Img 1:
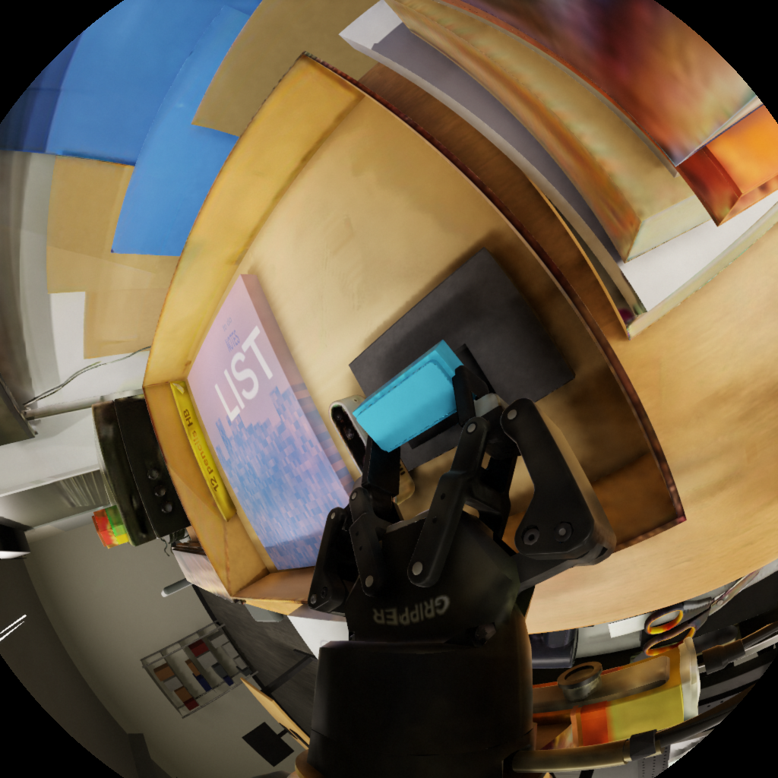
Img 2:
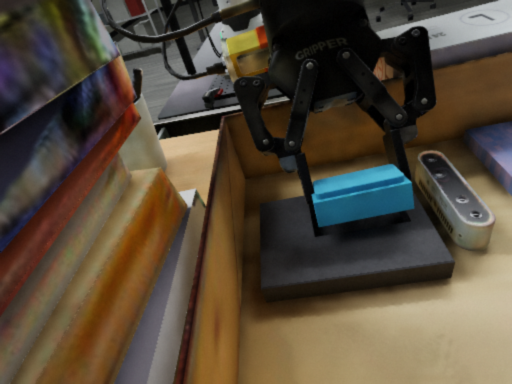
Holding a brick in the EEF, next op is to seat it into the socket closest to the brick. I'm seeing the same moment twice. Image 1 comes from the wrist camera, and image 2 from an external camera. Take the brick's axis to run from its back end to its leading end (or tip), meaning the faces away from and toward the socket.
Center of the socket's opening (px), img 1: [437, 400]
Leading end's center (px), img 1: [418, 392]
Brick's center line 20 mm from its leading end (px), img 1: [408, 408]
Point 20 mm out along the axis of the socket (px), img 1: [421, 407]
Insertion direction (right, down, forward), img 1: [0.56, -0.15, 0.81]
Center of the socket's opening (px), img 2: [355, 211]
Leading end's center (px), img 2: [360, 208]
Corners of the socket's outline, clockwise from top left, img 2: [308, 203], [394, 188], [411, 221], [314, 237]
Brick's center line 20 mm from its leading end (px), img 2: [356, 183]
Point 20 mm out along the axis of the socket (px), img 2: [354, 192]
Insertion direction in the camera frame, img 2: [0.24, 0.74, 0.63]
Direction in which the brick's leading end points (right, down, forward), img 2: [0.26, 0.90, 0.34]
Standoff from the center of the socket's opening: 11.7 mm
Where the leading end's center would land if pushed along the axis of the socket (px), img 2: [360, 219]
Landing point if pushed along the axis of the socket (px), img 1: [428, 389]
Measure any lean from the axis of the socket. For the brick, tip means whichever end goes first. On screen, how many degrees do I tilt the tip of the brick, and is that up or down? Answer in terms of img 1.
18°, down
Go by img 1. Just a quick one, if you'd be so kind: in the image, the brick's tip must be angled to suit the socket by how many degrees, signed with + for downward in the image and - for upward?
+18°
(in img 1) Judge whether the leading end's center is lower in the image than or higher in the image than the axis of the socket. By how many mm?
Higher, 8.3 mm
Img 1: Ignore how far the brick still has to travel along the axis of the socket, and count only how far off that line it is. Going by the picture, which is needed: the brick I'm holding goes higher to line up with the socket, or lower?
lower
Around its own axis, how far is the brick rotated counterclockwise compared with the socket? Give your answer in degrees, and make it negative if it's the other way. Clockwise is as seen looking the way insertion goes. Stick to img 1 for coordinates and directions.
0
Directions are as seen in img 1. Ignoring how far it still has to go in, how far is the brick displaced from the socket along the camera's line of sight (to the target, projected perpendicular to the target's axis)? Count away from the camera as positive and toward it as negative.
+3.2 mm
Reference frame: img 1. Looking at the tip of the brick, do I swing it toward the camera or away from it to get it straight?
Toward
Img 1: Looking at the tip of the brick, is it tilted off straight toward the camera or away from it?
Away
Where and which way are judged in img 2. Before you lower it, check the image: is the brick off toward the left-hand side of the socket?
No
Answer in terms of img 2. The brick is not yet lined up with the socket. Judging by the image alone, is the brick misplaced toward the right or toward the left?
Toward the right
